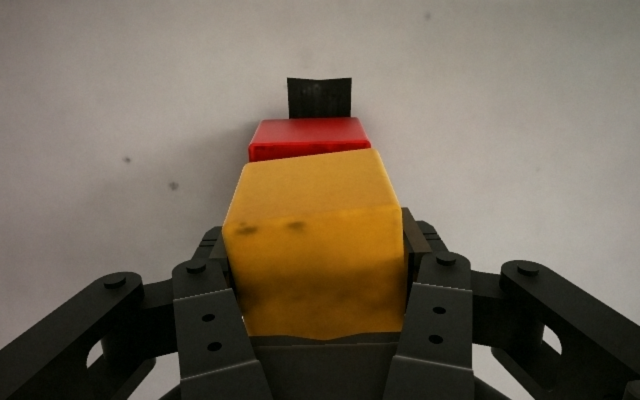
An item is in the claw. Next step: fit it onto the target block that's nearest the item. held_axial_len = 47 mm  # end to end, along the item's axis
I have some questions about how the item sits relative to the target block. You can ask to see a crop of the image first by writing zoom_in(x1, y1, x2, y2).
zoom_in(210, 120, 450, 360)
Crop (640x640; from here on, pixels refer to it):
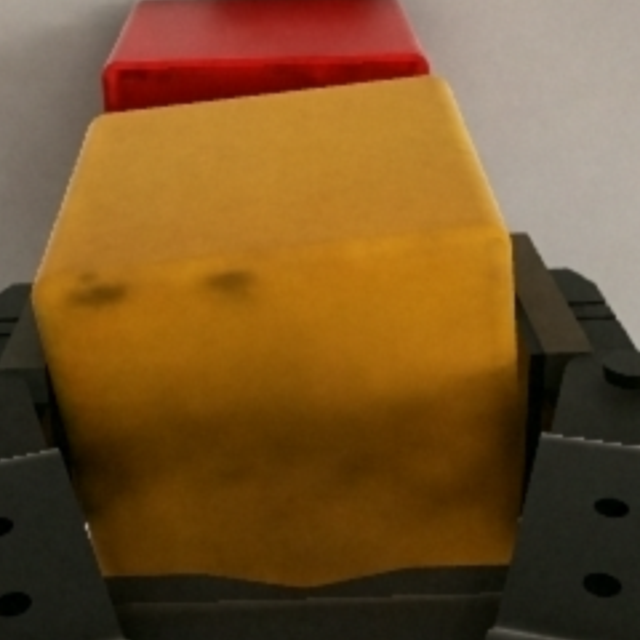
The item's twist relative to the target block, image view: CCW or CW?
CCW
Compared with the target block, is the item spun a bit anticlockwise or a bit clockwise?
anticlockwise
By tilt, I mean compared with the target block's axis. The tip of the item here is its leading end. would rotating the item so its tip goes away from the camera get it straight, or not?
yes
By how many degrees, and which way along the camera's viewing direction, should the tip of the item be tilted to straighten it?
4.0° away from the camera
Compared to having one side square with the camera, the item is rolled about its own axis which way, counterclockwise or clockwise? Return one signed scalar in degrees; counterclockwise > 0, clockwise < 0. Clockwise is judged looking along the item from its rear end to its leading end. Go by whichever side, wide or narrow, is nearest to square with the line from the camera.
5.0
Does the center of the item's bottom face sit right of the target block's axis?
Yes
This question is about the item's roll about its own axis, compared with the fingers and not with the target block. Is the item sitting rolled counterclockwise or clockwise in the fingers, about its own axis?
Counterclockwise
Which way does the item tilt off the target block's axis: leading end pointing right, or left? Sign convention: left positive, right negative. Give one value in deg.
0.2
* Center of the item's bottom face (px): [288, 248]
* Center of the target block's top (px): [270, 219]
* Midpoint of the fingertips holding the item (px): [292, 321]
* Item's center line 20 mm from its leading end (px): [291, 323]
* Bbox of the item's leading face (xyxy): [89, 69, 465, 405]
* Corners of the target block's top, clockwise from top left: [99, 68], [429, 58], [424, 355], [125, 364]
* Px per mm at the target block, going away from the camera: 6.3
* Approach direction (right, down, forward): [-0.02, -0.37, 0.93]
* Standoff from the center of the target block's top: 10.6 mm
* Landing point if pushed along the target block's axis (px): [287, 219]
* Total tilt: 4.0°
